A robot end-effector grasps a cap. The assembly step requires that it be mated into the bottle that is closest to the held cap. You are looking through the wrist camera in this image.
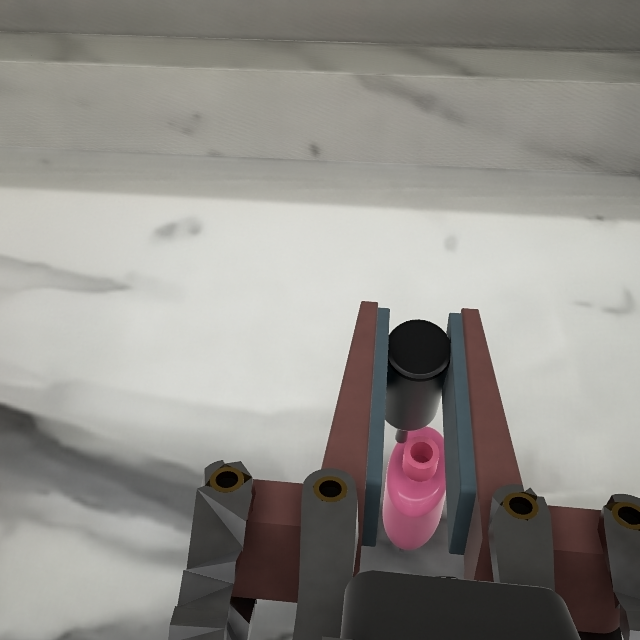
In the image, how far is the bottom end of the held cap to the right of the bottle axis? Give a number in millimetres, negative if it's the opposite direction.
-7.0

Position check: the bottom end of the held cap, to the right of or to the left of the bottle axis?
left

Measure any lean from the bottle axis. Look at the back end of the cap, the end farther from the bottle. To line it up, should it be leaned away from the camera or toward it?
Away

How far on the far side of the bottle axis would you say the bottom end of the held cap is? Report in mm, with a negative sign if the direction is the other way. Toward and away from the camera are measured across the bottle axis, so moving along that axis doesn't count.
+3.5

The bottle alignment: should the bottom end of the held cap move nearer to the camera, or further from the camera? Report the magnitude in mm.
nearer, 3.5 mm

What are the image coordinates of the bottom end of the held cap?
(401,437)

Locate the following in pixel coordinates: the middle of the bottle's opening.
(421,452)

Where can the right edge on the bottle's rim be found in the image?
(433,454)

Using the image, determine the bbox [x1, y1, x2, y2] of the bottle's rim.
[410, 441, 432, 462]

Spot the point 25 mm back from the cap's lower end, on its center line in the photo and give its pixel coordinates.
(406,412)

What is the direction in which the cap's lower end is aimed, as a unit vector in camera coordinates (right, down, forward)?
[0.04, 0.43, 0.90]

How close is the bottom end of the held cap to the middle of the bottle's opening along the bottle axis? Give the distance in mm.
1.0 mm

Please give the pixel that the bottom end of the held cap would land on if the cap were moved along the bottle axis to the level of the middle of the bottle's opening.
(401,438)

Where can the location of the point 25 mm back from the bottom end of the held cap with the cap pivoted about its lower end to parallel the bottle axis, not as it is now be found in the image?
(405,401)

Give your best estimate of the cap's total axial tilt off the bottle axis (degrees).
8°
